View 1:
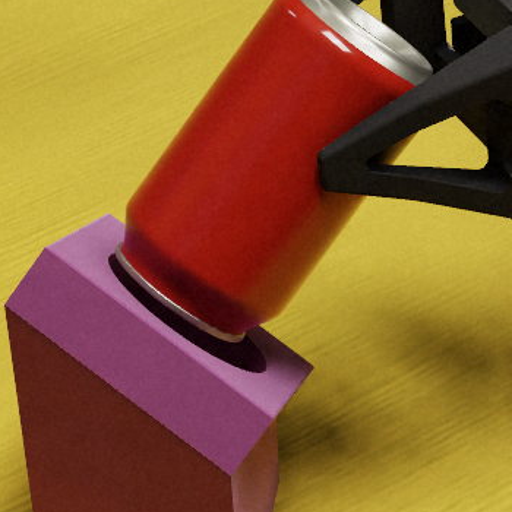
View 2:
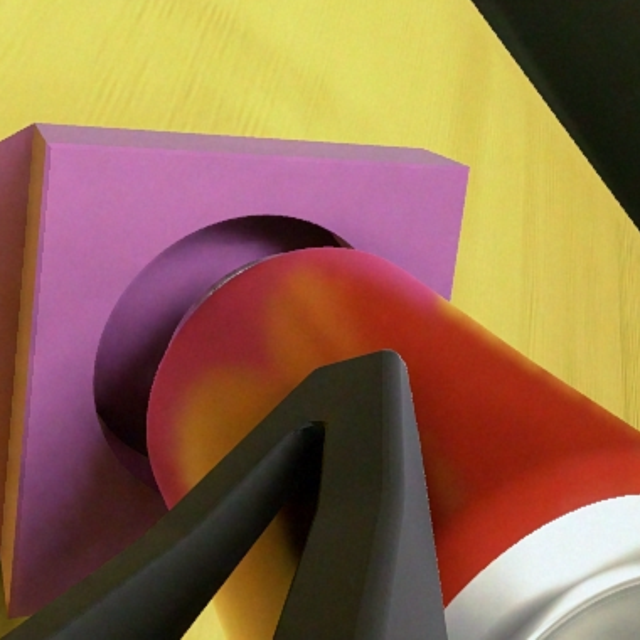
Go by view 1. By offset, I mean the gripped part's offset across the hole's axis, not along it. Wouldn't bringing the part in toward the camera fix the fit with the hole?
Yes
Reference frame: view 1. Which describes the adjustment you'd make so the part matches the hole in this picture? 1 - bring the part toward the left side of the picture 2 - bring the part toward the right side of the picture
2
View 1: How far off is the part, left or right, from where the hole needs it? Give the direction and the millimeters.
6.3 mm left
